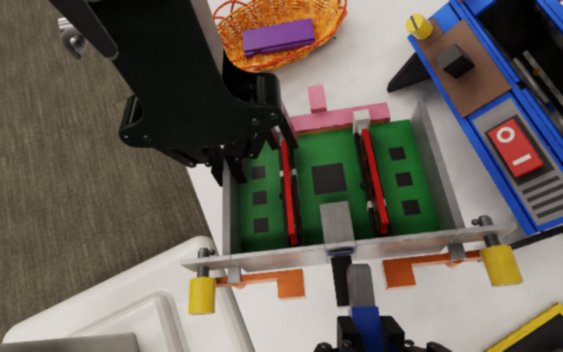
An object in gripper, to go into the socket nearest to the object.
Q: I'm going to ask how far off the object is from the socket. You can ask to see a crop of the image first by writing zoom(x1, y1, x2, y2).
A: zoom(300, 210, 440, 350)
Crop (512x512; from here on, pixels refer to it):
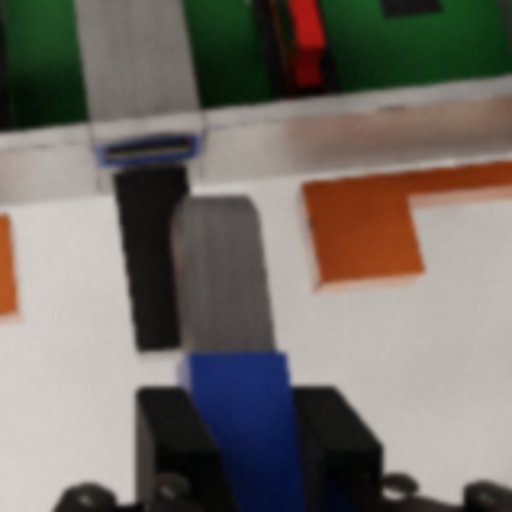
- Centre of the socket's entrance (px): x=149, y=151
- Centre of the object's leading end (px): x=211, y=200
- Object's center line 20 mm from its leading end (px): x=226, y=336
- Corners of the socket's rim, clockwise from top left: x=106, y=147, x=192, y=138, x=190, y=155, x=108, y=164
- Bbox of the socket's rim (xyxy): [106, 138, 192, 164]
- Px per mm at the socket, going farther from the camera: 1.6
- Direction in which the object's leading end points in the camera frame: [-0.01, -0.88, 0.48]
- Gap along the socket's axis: 8.1 mm
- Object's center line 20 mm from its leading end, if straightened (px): x=234, y=337
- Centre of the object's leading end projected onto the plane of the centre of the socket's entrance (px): x=203, y=148
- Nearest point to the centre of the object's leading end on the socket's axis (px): x=156, y=203
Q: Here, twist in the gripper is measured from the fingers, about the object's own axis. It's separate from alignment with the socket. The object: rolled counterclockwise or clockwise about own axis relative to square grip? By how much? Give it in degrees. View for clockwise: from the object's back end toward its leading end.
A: 0°
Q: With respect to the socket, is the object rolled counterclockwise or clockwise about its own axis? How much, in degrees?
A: 9° clockwise
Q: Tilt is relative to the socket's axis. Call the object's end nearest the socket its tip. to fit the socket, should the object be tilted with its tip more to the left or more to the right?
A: left
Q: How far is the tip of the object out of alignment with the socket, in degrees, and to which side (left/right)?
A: 3 degrees, right
